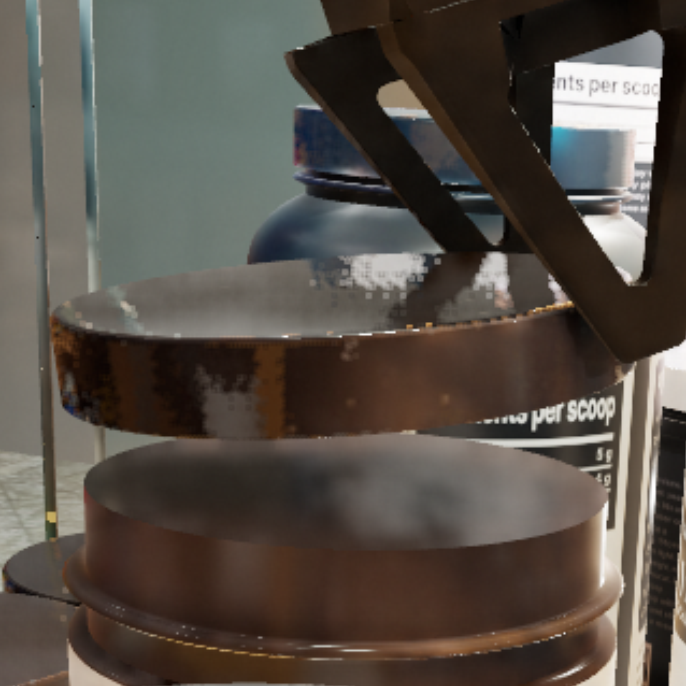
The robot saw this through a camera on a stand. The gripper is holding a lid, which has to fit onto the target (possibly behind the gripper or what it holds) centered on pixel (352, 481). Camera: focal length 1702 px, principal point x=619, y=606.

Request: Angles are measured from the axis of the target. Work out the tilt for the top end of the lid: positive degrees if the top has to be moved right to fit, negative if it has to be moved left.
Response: +6°

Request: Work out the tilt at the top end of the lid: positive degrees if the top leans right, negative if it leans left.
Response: -6°

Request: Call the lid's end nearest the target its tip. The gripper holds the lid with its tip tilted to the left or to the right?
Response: The tip is tilted to the right.
